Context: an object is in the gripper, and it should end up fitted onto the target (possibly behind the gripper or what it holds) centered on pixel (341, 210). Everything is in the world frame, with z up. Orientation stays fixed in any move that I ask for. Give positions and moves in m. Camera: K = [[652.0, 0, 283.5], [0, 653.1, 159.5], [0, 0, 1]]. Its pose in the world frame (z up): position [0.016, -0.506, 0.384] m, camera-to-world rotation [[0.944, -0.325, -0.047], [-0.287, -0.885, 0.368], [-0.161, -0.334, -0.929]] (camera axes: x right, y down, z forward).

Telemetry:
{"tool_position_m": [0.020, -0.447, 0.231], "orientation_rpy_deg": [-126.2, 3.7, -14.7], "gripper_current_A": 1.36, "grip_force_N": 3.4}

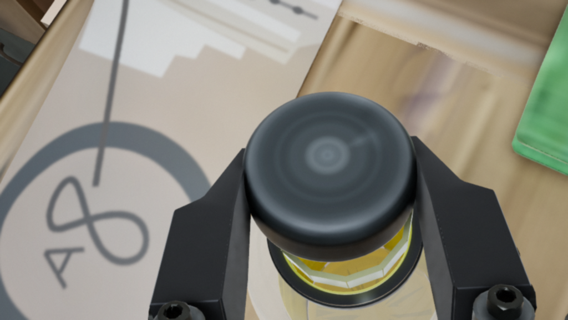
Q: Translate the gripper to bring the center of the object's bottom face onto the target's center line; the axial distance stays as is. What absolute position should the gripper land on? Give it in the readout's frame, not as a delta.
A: [0.020, -0.453, 0.231]
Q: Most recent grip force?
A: 3.4 N
